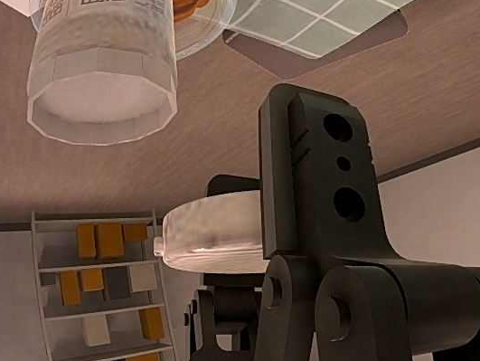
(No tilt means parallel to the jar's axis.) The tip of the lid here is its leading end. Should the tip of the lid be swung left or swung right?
It should be swung left.
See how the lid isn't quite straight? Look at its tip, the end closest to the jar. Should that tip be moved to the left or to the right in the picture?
Left
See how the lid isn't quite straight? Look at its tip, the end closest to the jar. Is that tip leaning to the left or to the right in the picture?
Right
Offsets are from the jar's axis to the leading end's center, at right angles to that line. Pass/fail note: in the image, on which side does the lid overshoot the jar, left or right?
Right
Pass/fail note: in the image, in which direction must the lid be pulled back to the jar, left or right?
Left
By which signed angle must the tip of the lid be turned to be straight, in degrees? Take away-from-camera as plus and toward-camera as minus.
-4°
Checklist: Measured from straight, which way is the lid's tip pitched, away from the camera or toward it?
The tip is pitched 4° away from the camera.
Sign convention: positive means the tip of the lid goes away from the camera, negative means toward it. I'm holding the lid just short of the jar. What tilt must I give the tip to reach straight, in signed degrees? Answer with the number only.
-4
